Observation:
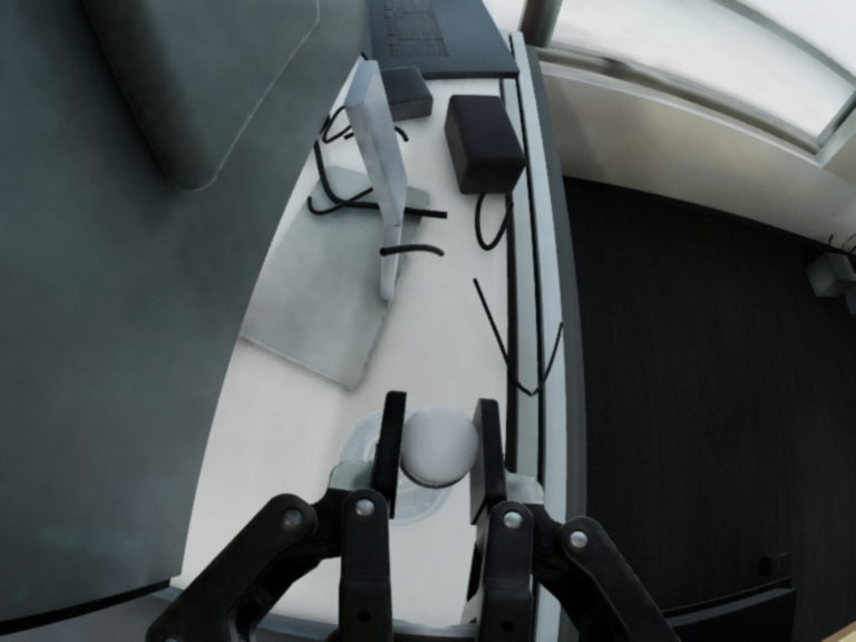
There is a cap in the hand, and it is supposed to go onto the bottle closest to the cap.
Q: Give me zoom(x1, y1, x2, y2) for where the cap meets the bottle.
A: zoom(320, 390, 500, 570)
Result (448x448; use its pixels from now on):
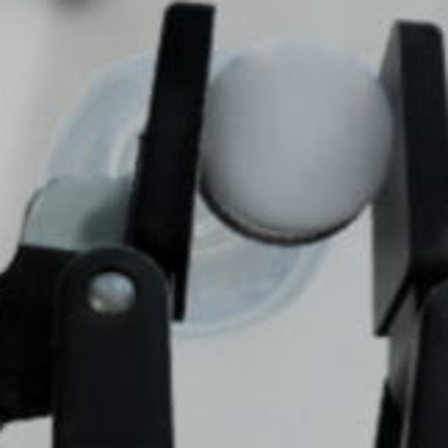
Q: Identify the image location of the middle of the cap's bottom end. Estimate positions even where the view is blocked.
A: (286, 150)
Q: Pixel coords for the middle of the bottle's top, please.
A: (193, 167)
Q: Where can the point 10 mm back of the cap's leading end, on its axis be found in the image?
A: (293, 140)
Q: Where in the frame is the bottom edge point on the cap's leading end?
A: (286, 247)
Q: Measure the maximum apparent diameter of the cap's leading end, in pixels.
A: 195
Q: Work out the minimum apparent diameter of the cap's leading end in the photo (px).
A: 190
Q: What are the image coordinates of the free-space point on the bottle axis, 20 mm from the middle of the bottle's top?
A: (194, 153)
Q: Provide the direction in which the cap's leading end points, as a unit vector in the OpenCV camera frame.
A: [-0.07, 0.42, 0.90]
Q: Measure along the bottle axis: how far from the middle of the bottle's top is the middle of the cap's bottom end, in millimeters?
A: Hard to tell from nearly end-on: about 21 to 39 mm. A look from the side would help.
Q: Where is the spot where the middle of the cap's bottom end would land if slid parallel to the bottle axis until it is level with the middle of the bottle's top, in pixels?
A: (272, 168)
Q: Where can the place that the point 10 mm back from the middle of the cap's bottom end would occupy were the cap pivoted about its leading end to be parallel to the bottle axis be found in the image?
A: (293, 141)
